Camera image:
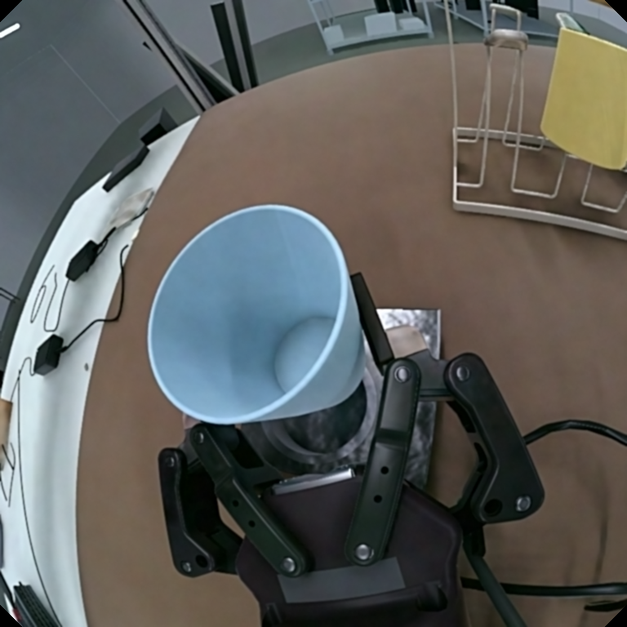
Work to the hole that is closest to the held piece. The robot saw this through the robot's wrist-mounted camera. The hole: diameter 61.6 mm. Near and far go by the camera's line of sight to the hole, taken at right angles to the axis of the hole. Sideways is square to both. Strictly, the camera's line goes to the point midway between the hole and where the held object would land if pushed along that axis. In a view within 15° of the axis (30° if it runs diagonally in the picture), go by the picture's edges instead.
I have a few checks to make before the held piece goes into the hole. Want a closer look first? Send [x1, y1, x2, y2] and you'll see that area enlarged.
[140, 240, 430, 530]
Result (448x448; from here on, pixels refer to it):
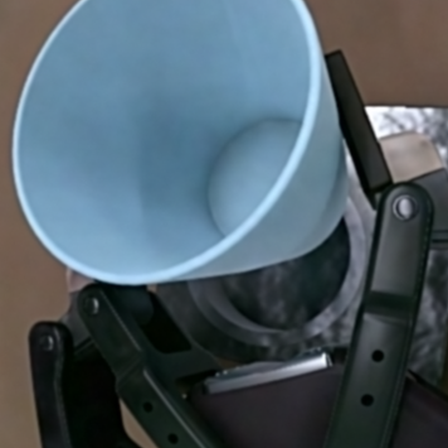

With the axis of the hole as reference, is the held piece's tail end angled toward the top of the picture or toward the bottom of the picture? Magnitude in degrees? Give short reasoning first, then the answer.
Leading end at (275, 187)
50 mm back along its center line: (213, 147)
If it were straight, that would be at (213, 136)
The difference has a component of 9.0 px toward the bottom of the picture
At about 3.81 px/mm, that's 9.0 / 3.81 = 2.4 mm
Its tail end leans asin(2.4 / 50) = 3° that way, so its leading end points toward the top of the picture
So: 3° down

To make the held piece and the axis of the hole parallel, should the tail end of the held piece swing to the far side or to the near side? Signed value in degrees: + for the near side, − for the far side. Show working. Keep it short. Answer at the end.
If it were straight, the held piece would be seen about 25° from end-on
It's seen about 23° from end-on
Its tail end leans 25 - 23 = 2° to the near side, so its leading end points to the far side
So: -2
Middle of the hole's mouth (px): (268, 251)
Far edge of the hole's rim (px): (208, 212)
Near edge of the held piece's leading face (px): (339, 222)
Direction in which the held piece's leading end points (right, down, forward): [0.34, 0.35, 0.87]
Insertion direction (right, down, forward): [0.34, 0.40, 0.85]
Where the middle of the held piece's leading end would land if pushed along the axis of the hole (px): (284, 194)
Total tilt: 3°
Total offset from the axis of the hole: 22.3 mm
